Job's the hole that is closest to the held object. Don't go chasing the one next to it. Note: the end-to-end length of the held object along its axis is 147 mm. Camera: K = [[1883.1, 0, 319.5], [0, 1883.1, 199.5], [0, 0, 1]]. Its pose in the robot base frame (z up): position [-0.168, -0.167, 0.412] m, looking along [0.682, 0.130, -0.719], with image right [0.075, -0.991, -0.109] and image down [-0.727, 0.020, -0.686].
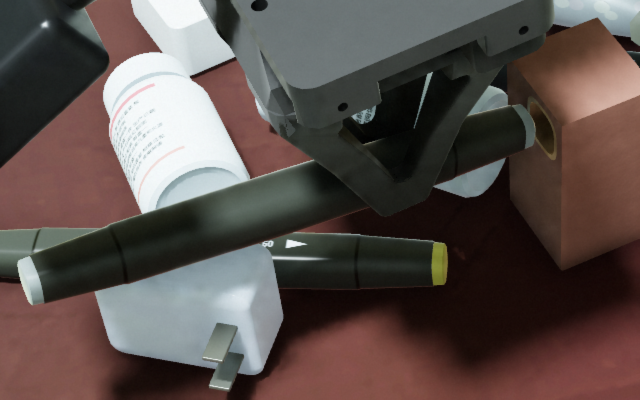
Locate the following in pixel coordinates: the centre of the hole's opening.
[541, 128]

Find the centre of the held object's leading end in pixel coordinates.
[527, 124]

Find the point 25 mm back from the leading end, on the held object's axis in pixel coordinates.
[446, 149]

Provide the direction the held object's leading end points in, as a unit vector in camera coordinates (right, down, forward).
[0.92, -0.29, 0.26]

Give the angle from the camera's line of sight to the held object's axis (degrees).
68

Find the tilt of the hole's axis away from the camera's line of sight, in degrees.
71

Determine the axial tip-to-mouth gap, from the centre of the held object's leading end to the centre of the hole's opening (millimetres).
3.0

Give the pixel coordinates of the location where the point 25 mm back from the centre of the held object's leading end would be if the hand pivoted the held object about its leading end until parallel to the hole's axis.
[447, 156]

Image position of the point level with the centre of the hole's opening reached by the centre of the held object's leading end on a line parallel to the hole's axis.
[536, 120]

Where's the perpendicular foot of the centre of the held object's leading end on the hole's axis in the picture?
[532, 132]

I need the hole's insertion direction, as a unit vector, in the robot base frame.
[0.47, -0.88, 0.00]

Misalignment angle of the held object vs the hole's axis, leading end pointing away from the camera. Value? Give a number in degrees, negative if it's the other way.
3

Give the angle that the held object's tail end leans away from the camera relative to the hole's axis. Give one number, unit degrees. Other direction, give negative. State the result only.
-3

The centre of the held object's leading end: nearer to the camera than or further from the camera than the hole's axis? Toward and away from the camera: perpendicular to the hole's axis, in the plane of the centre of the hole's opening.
further

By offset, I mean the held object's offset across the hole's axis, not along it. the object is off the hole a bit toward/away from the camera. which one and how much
away, 1.9 mm

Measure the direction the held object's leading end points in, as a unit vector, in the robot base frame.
[0.46, -0.88, -0.09]

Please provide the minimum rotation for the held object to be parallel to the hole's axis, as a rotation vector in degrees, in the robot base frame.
[-5, -2, 1]

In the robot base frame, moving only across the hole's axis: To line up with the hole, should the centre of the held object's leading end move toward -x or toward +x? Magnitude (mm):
2.7 mm -x
